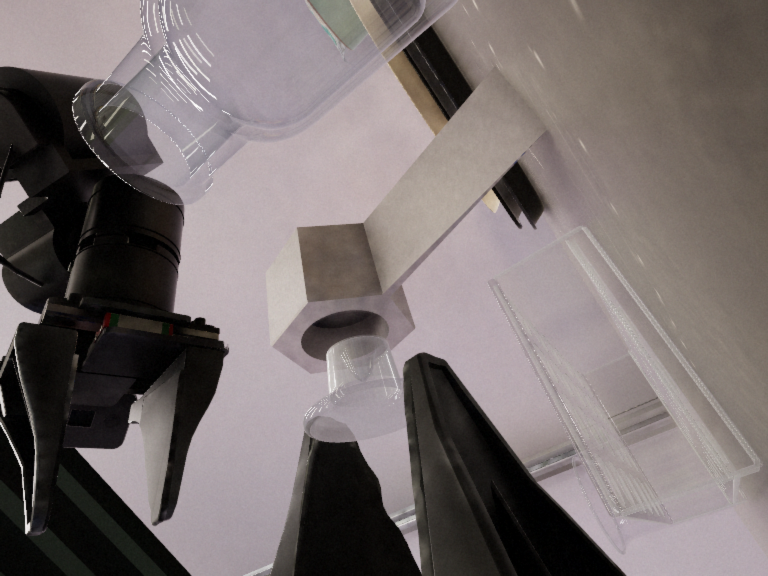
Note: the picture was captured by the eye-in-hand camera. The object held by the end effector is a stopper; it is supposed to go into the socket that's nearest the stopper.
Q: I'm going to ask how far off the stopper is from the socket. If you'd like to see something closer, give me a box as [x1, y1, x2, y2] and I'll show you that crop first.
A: [270, 280, 460, 470]
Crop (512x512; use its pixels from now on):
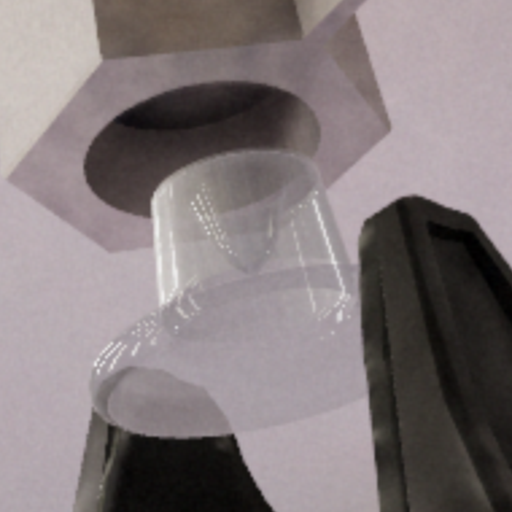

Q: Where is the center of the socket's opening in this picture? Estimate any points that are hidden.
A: [204, 155]

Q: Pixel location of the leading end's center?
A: [236, 190]

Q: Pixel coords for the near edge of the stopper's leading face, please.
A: [228, 150]

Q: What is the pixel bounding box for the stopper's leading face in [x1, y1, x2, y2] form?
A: [151, 146, 319, 230]

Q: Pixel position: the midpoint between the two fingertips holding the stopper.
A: [335, 340]

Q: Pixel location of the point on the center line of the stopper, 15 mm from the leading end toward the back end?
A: [261, 310]

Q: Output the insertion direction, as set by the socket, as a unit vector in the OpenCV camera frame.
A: [-0.22, -0.75, 0.62]

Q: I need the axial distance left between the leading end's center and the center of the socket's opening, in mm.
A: 3.1

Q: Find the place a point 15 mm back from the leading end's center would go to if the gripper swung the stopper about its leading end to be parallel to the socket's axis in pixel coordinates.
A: [260, 306]

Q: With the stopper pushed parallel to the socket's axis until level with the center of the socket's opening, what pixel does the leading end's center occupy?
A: [231, 168]

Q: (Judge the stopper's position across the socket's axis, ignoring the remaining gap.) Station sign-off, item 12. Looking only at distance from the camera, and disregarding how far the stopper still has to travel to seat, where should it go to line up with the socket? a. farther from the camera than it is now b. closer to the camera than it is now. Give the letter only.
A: b

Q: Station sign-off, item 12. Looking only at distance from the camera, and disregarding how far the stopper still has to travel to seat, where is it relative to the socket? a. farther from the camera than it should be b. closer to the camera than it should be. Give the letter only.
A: a

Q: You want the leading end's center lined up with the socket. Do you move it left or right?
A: Left

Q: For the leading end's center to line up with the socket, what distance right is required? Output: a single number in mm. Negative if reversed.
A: -2.8

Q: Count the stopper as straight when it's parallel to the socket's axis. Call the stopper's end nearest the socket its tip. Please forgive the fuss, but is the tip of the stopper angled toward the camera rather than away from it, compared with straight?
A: Yes

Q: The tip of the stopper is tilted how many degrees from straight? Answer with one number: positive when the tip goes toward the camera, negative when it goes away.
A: +4.8°

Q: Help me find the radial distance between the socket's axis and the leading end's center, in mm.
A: 5.0
